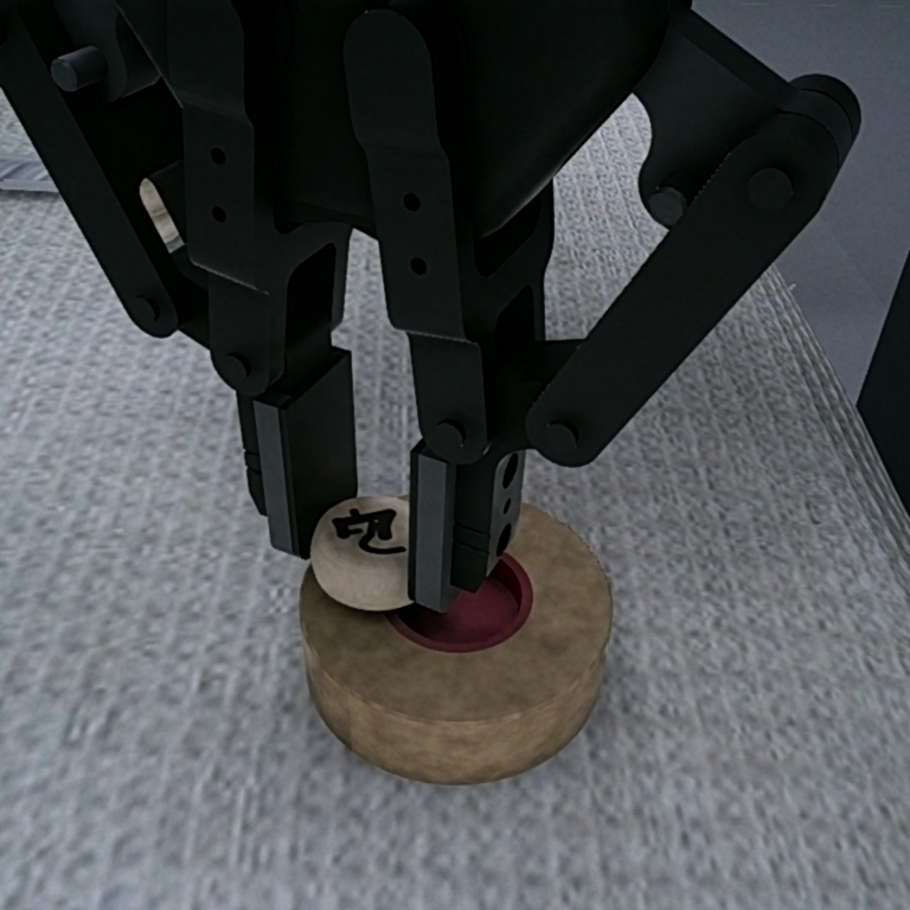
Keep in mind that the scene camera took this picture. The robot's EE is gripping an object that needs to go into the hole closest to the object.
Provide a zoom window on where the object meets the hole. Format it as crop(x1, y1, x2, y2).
crop(80, 350, 600, 870)
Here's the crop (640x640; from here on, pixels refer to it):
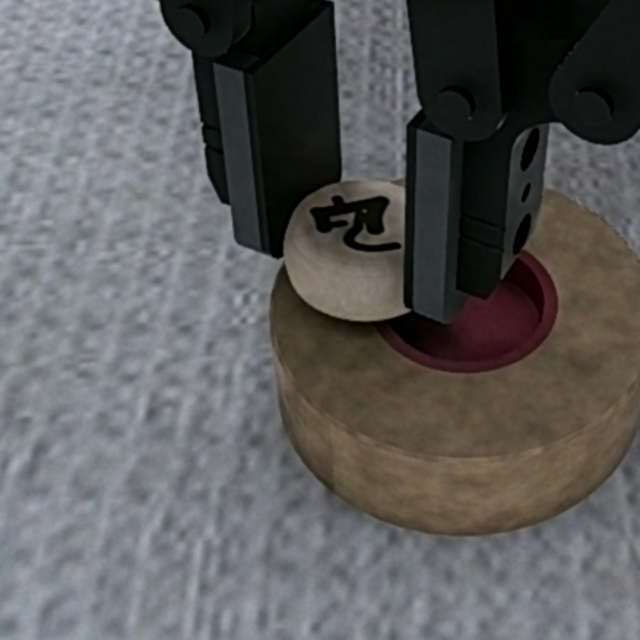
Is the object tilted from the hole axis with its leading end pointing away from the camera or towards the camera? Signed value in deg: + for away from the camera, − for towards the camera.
-7.0
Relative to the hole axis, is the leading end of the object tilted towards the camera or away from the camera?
Towards
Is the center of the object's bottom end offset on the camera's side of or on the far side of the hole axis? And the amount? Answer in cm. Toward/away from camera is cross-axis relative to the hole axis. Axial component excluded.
0.10 cm to the far side
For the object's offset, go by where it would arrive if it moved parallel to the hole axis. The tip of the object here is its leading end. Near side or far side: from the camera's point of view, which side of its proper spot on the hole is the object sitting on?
Far side
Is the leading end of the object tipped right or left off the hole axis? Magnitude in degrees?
3.5 deg left
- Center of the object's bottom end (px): (363, 275)
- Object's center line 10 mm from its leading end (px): (366, 226)
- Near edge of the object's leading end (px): (361, 326)
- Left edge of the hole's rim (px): (382, 299)
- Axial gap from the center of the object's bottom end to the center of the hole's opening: 0.45 cm
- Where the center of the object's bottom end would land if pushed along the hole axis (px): (364, 294)
